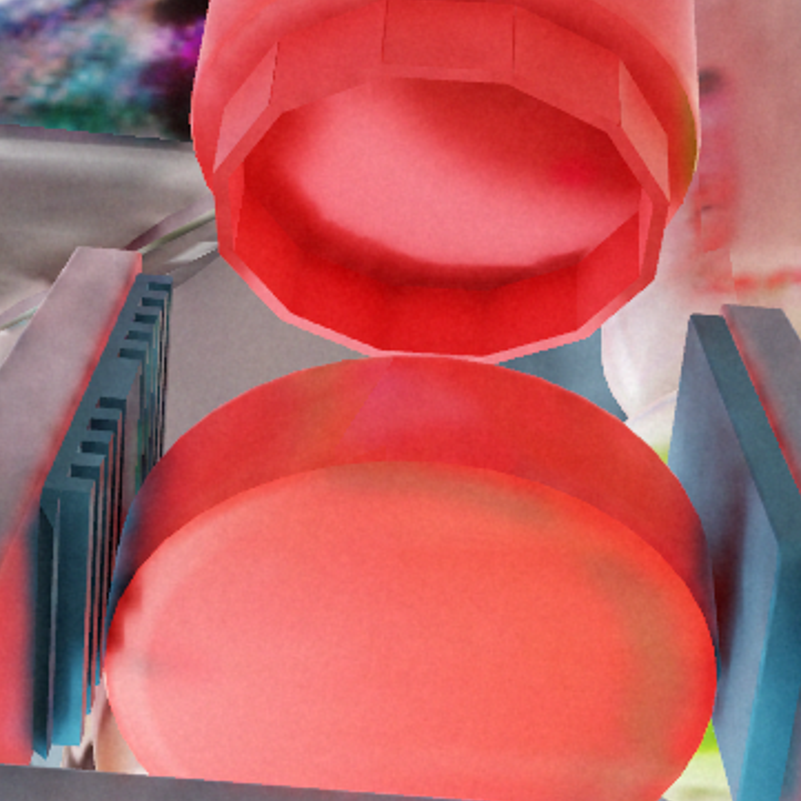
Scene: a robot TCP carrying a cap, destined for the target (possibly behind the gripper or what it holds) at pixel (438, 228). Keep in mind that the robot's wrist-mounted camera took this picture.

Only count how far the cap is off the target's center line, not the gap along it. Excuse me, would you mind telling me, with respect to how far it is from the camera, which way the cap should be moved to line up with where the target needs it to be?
Nearer the camera

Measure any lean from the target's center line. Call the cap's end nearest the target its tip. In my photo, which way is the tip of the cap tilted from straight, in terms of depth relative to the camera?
Away from the camera

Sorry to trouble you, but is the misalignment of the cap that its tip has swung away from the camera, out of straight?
Yes

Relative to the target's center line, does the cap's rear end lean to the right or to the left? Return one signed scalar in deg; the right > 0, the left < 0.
+1
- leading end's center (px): (414, 581)
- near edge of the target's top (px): (449, 63)
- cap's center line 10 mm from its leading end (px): (410, 674)
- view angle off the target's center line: 49°
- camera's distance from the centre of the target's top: 16.8 cm
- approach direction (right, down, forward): [0.05, -0.77, 0.64]
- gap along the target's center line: 33 mm
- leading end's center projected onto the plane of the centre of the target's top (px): (436, 263)
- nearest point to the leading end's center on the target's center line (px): (417, 548)
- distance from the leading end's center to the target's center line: 5 mm
